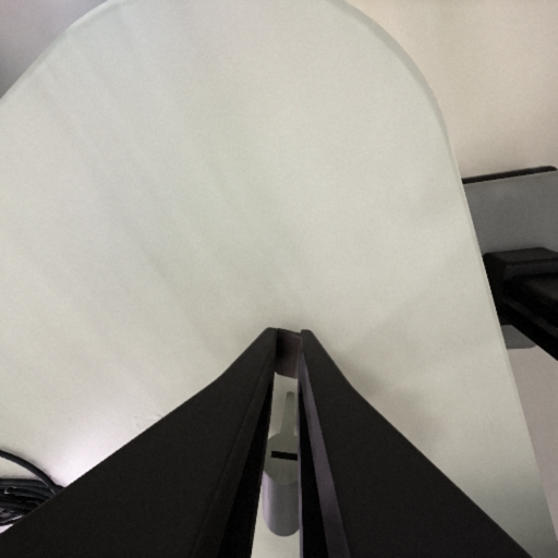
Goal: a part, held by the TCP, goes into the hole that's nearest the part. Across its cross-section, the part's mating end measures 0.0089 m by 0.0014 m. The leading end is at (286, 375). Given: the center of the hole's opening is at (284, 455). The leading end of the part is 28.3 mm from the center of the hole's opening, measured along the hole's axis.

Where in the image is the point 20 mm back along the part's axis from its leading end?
(288, 332)
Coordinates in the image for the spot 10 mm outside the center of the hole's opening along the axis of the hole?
(285, 436)
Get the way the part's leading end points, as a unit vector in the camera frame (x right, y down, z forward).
[0.00, 0.86, 0.52]
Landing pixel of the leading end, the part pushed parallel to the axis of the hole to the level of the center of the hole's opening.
(285, 430)
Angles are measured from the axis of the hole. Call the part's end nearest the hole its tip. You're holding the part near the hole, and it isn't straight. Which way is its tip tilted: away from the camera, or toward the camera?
away
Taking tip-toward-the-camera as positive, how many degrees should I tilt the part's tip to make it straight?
8 degrees
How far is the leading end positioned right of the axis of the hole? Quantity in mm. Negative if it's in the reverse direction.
0.2
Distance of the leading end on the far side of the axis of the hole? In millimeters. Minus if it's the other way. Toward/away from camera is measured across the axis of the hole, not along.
9.3
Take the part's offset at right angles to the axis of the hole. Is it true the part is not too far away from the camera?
No
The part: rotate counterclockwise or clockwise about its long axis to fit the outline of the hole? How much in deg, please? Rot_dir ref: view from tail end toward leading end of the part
Counterclockwise, 13 degrees
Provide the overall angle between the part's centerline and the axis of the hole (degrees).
8 degrees
